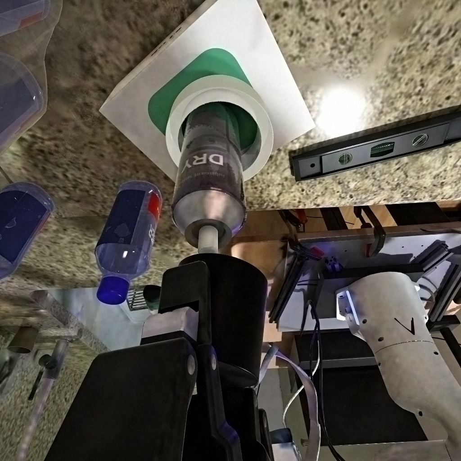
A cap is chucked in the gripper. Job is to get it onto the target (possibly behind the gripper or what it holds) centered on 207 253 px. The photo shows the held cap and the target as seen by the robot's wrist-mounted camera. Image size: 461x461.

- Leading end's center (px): (222, 280)
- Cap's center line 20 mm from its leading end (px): (214, 314)
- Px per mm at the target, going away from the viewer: 1.0
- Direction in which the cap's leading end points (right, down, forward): [0.18, -0.75, 0.64]
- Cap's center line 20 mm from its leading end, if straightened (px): (222, 314)
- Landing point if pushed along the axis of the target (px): (221, 255)

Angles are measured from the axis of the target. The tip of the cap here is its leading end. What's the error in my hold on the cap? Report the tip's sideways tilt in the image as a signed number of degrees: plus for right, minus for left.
12°

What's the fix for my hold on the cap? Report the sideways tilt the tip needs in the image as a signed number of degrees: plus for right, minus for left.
-12°

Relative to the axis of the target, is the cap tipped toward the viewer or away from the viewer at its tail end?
Away

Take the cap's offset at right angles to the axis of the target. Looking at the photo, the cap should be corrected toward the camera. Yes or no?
Yes

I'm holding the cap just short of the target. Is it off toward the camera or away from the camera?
It's off away from the camera.
